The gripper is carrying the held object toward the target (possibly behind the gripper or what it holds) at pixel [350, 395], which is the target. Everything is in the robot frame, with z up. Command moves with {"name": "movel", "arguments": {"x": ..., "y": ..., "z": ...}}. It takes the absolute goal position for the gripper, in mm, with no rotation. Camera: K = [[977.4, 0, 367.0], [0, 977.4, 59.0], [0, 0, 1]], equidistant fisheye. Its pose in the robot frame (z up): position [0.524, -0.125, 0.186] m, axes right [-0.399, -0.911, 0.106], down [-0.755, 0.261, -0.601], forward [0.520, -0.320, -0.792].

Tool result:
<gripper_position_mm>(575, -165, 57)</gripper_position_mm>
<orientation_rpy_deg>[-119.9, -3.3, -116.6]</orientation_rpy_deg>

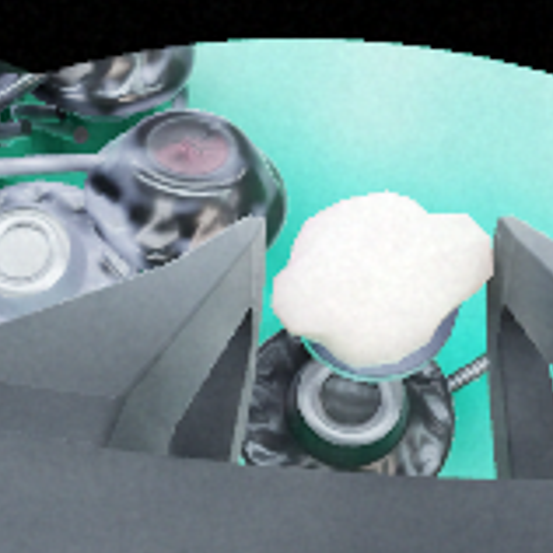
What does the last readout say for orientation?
[-119.9, -3.3, -116.6]
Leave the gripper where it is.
{"name": "movel", "arguments": {"x": 575, "y": -165, "z": 57}}
